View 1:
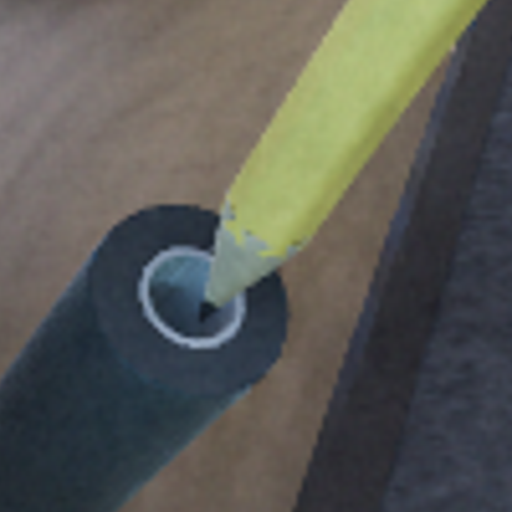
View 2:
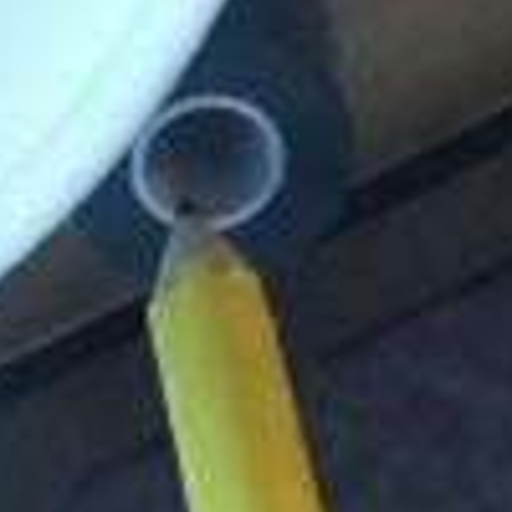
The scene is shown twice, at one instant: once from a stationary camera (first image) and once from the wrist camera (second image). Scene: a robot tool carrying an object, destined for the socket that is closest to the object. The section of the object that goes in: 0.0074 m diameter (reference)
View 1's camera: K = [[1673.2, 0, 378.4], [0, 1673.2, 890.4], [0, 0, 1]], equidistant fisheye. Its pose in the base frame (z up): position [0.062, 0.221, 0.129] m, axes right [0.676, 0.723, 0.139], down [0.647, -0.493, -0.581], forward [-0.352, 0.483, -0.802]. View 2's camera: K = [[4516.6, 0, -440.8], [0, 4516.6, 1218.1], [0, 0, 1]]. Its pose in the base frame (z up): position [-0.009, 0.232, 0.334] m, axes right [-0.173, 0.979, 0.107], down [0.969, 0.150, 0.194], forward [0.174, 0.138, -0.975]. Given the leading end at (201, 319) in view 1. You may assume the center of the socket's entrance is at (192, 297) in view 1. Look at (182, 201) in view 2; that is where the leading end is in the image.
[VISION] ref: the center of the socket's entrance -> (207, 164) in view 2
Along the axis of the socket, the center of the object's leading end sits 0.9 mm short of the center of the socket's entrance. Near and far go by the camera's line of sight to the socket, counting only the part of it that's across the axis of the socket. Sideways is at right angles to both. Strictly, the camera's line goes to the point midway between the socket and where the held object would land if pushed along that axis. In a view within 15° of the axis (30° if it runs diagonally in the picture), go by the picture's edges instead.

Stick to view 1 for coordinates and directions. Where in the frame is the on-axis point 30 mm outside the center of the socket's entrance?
(349, 130)

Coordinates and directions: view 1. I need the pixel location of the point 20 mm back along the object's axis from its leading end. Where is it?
(286, 190)

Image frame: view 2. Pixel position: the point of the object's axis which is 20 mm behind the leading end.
(216, 343)

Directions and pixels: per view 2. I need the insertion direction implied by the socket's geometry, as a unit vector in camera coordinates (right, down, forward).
[0.04, -0.69, 0.72]

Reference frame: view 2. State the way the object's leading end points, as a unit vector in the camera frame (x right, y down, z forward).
[0.01, -0.61, 0.80]

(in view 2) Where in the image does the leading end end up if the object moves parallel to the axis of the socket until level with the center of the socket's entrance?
(182, 193)

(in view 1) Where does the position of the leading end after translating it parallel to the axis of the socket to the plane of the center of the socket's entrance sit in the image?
(197, 323)

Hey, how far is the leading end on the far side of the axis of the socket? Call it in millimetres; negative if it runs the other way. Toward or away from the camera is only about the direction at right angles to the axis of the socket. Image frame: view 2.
+1.9

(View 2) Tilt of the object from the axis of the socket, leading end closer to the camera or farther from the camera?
Farther

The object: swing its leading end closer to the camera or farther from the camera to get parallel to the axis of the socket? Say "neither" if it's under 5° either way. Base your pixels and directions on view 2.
Closer

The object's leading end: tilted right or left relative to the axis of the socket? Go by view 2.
Left

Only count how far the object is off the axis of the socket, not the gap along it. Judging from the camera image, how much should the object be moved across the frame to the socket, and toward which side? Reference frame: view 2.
1.8 mm toward the right

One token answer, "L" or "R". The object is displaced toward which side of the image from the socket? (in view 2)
L
